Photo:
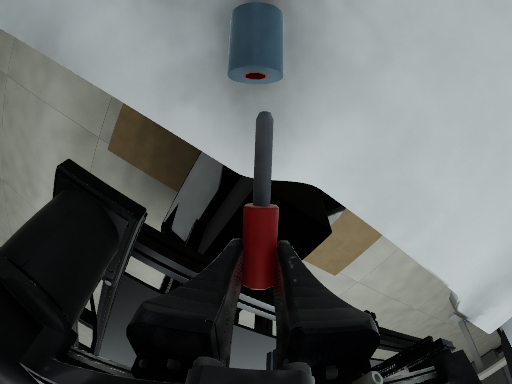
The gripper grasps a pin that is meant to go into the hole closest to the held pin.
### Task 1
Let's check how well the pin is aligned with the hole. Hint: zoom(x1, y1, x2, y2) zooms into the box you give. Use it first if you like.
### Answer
zoom(210, 40, 350, 180)
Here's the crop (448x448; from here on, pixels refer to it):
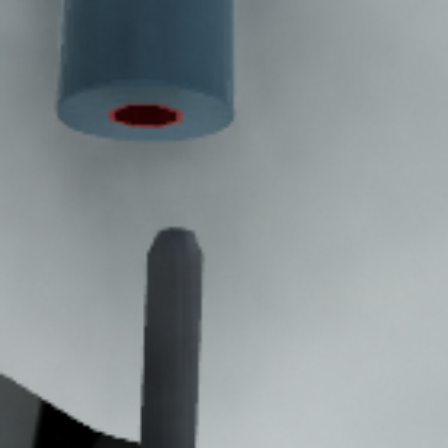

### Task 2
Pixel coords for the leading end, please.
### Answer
[176, 231]

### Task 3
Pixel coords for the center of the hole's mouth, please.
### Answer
[145, 116]

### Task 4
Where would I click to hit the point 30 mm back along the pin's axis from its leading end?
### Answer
[168, 436]

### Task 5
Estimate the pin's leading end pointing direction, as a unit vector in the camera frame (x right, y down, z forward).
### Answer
[0.04, -1.00, -0.09]

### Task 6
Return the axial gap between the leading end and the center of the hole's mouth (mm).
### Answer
16 mm

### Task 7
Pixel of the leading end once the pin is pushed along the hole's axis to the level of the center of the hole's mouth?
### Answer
[178, 130]

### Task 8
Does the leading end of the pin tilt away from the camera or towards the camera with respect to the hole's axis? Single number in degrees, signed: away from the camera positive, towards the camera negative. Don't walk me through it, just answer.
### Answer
3

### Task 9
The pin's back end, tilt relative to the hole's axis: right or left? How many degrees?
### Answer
left, 1°

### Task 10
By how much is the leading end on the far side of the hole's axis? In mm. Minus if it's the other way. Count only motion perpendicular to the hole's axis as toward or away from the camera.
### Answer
6

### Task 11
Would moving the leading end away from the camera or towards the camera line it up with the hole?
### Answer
towards
